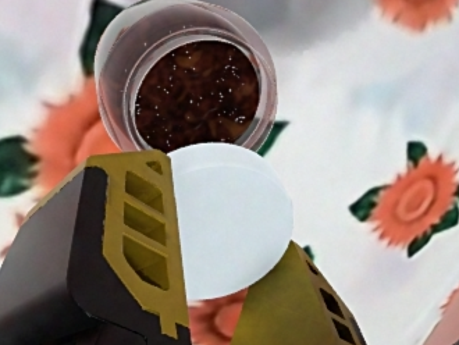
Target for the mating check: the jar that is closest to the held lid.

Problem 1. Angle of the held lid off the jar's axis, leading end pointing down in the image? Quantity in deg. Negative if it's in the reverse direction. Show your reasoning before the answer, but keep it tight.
Leading end at (204, 218)
10 mm back along its center line: (211, 237)
If it were straight, that would be at (213, 235)
The difference has a component of 2.0 px down in the image
At about 2.58 px/mm, that's 2.0 / 2.58 = 0.8 mm
Its rear end leans asin(0.8 / 10) = 5° that way, so its leading end points up in the image
Final answer: -5

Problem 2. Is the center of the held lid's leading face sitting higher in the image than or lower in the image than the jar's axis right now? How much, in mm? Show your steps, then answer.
Leading end at (204, 218), jar at (206, 110)
Gap along the axis ≈ 12.9 mm
Pushed straight on, it lands at (194, 199)
Its miss has a component of 87.2 px down in the image
Scale that way ≈ 2.66 px/mm
Offset = 87.2 / 2.66 = 32.8 mm
Final answer: lower, 32.8 mm

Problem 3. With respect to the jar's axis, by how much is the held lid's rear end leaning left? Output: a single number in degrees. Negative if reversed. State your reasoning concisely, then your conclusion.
Leading end at (204, 218)
10 mm back along its center line: (211, 237)
If it were straight, that would be at (213, 235)
The difference has a component of 2.3 px left
At about 3.08 px/mm, that's 2.3 / 3.08 = 0.7 mm
Its rear end leans asin(0.7 / 10) = 4° that way, so its leading end points right
Final answer: 4
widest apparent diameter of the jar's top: 157 px
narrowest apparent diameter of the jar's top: 142 px
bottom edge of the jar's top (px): (206, 180)
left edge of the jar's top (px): (126, 119)
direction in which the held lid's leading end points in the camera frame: [-0.20, -0.63, 0.75]
